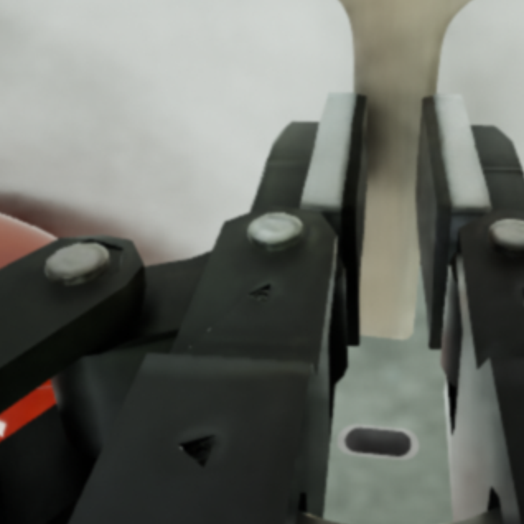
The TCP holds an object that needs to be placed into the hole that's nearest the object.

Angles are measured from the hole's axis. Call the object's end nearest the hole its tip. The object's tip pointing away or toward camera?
away

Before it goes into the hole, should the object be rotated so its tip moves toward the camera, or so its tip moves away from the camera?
It should be rotated so its tip moves toward the camera.

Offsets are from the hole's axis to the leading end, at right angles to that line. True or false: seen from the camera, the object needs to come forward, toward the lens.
True

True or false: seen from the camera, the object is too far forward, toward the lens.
False
